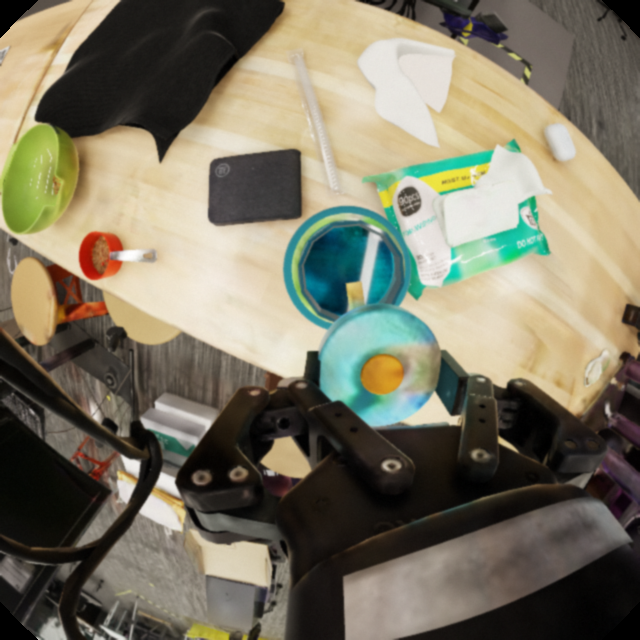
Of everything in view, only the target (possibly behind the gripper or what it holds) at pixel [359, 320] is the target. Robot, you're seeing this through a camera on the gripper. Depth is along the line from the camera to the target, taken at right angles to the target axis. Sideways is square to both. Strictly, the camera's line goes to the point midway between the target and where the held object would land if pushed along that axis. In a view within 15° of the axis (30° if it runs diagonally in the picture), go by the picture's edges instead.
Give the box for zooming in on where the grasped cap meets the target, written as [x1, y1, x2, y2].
[240, 240, 460, 460]
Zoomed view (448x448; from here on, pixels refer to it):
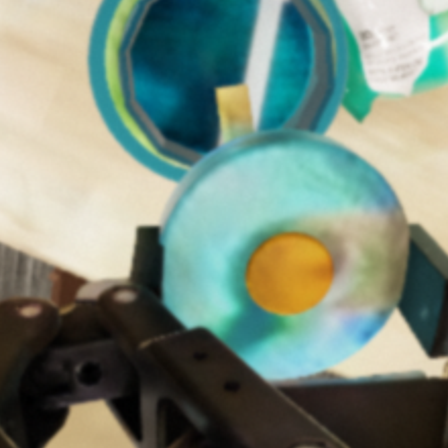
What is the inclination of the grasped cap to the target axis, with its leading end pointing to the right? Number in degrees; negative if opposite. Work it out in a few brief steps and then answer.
Leading end at (278, 249)
20 mm back along its center line: (292, 276)
If it were straight, that would be at (290, 278)
The difference has a component of 2.1 px to the right
At about 3.98 px/mm, that's 2.1 / 3.98 = 0.5 mm
Its back end leans asin(0.5 / 20) = 1° that way, so its leading end points to the left
Final answer: -1
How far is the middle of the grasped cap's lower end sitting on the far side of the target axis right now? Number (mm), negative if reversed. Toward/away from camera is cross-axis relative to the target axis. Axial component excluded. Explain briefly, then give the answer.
Leading end at (278, 249), target at (243, 164)
Gap along the axis ≈ 6.5 mm
Pushed straight on, it lands at (274, 241)
Its miss has a component of 82.6 px further from the camera
Scale that way ≈ 3.3 px/mm
Offset = 82.6 / 3.3 = 25.0 mm
Final answer: 25.0
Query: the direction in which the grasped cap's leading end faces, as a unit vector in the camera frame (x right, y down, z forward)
[0.01, -0.21, 0.98]
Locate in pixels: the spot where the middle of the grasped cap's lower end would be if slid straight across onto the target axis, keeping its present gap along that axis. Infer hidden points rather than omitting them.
(245, 170)
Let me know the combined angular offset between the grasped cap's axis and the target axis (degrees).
2 degrees
